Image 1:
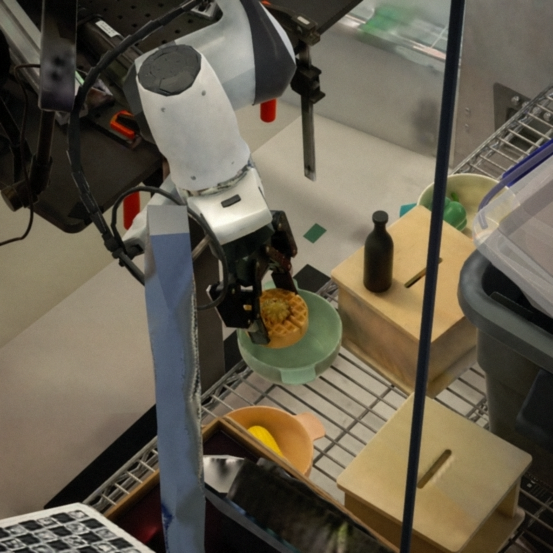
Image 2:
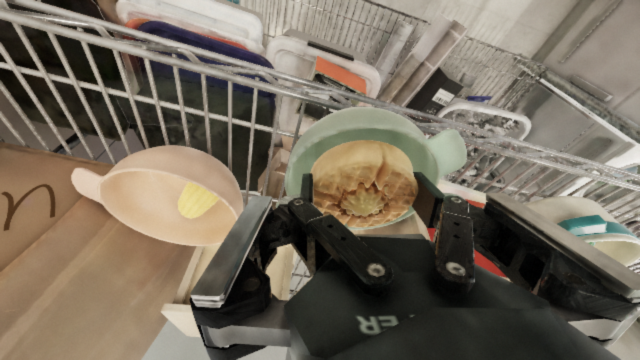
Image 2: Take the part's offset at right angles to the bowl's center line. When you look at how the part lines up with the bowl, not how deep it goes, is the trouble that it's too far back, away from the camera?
No
